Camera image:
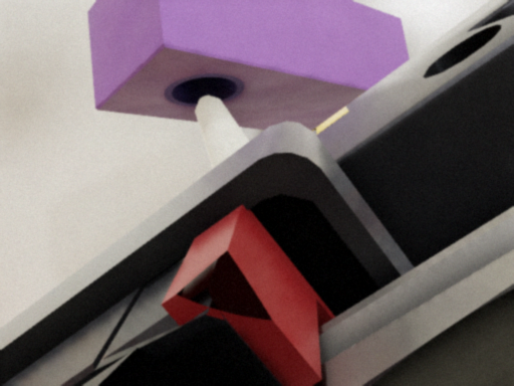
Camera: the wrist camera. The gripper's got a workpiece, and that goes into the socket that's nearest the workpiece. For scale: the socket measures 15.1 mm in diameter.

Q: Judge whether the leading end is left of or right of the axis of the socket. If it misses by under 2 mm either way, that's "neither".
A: neither
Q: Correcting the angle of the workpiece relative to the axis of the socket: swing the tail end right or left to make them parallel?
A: Left
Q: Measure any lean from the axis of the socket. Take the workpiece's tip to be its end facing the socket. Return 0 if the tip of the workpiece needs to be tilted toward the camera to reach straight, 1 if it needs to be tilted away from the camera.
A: 0
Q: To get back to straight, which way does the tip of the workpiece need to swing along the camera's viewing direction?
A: Toward the camera
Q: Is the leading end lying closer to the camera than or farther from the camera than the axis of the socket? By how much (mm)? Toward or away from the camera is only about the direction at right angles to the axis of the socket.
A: 0.3 mm closer
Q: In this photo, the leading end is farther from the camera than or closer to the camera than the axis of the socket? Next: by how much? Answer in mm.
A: 0.3 mm closer
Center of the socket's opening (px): [204, 91]
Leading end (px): [204, 98]
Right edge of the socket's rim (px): [237, 87]
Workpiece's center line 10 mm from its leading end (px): [222, 135]
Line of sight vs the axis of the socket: 67°
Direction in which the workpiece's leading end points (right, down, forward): [-0.43, -0.87, 0.23]
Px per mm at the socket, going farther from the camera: 1.7
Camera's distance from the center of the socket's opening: 12.5 cm
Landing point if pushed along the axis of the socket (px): [203, 90]
